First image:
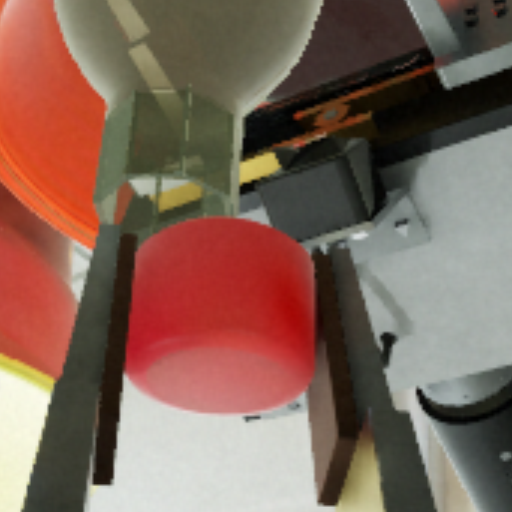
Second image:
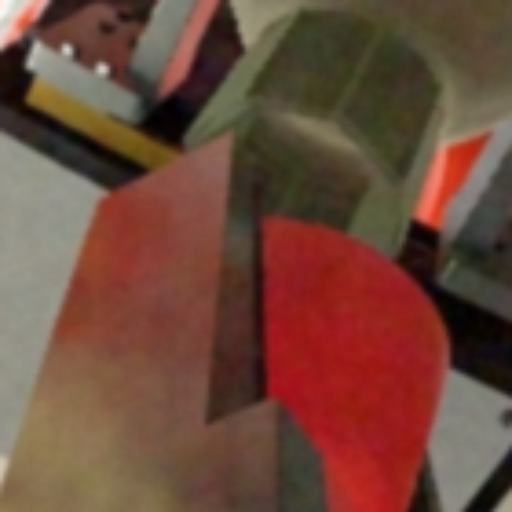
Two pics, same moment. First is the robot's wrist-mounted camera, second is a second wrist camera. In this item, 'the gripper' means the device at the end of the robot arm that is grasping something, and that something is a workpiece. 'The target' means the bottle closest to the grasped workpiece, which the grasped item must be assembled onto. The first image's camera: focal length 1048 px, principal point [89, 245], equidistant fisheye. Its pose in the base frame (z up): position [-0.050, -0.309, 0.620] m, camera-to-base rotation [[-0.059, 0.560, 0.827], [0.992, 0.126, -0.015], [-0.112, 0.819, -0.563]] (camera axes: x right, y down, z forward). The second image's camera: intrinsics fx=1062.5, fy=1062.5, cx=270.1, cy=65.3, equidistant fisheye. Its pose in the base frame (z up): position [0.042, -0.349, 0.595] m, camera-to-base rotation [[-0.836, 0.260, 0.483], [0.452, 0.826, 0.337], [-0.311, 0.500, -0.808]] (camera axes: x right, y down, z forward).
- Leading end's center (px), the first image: [224, 263]
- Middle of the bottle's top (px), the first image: [165, 216]
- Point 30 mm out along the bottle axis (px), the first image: [151, 367]
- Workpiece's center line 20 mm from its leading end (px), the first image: [218, 366]
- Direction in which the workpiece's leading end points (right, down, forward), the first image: [0.11, -0.83, 0.55]
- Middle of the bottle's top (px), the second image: [290, 197]
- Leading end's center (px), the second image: [307, 321]
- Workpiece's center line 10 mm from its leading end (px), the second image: [277, 389]
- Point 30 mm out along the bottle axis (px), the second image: [186, 403]
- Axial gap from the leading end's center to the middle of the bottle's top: 7.6 mm
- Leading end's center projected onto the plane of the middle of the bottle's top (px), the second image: [327, 275]
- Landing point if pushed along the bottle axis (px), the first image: [225, 227]

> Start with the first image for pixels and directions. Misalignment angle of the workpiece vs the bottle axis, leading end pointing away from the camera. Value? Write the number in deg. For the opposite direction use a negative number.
-1

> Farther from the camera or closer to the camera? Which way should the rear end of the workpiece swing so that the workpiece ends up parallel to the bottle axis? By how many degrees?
Closer, 1 degree

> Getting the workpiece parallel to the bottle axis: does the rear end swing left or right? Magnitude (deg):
0 degrees

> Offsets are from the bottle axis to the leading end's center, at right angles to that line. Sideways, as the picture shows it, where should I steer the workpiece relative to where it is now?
Further left

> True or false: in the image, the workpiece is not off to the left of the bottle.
True

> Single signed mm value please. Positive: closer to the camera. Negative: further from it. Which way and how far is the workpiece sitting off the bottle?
-2.0

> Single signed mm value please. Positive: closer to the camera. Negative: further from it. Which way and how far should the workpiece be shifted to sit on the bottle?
2.0

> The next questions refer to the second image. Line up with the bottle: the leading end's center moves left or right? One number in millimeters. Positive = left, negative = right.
7.1

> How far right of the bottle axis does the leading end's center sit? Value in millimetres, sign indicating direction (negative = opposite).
7.1
